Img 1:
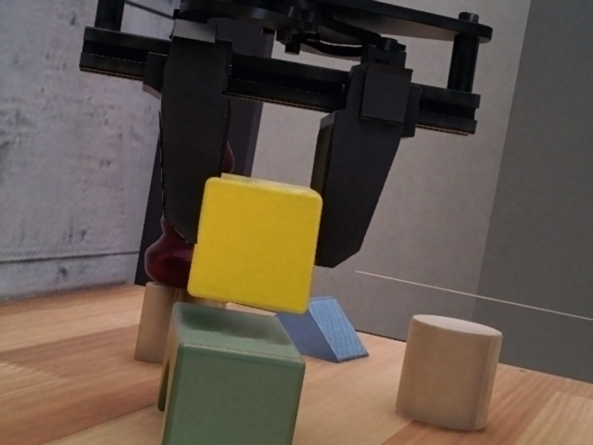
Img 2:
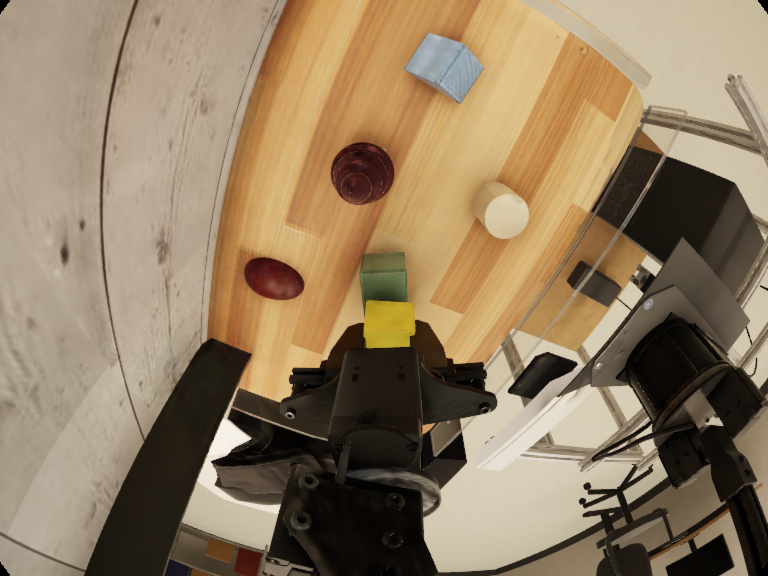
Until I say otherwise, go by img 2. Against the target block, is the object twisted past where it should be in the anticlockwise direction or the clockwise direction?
clockwise

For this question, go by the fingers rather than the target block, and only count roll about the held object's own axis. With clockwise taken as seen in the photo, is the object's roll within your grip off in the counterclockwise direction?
No

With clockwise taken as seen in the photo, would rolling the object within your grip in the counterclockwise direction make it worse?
No

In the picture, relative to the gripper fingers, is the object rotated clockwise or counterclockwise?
It's rotated clockwise.

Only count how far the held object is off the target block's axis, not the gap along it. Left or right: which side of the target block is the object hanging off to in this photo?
right

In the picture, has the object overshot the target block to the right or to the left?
It has overshot to the right.

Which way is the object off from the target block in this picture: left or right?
right
